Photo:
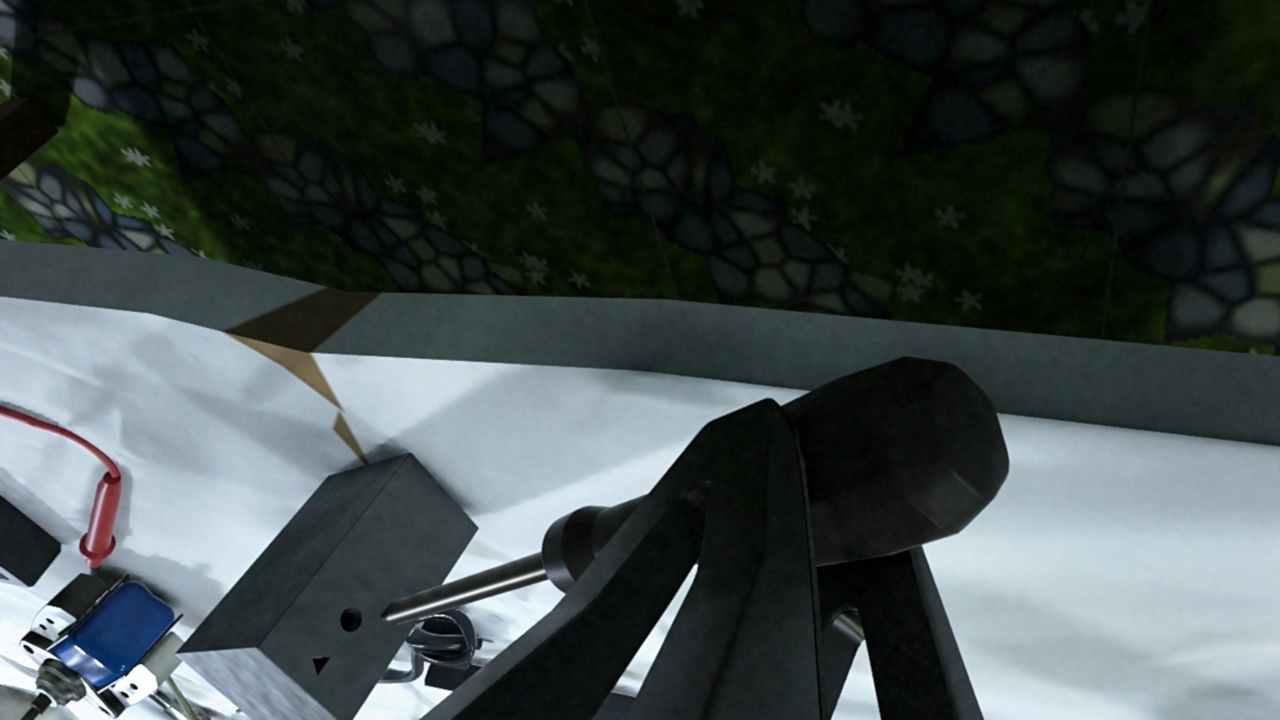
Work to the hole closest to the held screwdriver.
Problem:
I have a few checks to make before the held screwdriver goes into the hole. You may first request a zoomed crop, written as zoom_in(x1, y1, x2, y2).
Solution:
zoom_in(310, 540, 480, 710)
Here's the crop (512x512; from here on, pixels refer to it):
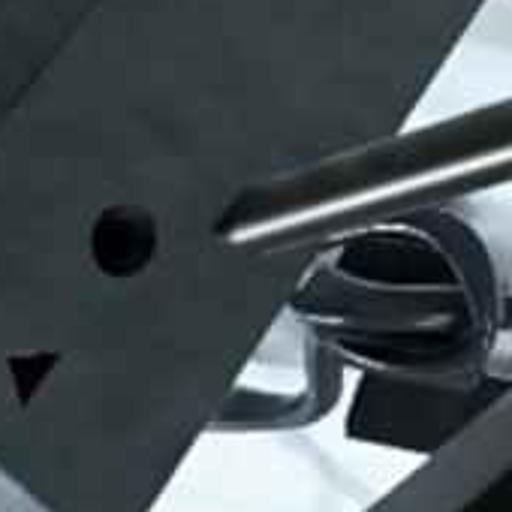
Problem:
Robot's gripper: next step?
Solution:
Tilt the held screwdriver's tail end 5° down in the image and 9° farther from the camera, pivoting on its leading end. Shift the held screwdriver 2.3 mm farther from the camera. Then slide it straight in.
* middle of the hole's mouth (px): [123, 239]
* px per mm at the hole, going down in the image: 11.7
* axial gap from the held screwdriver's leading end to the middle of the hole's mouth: 18.4 mm
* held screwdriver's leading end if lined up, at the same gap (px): [247, 226]
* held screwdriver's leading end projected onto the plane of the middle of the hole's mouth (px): [100, 243]
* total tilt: 10°
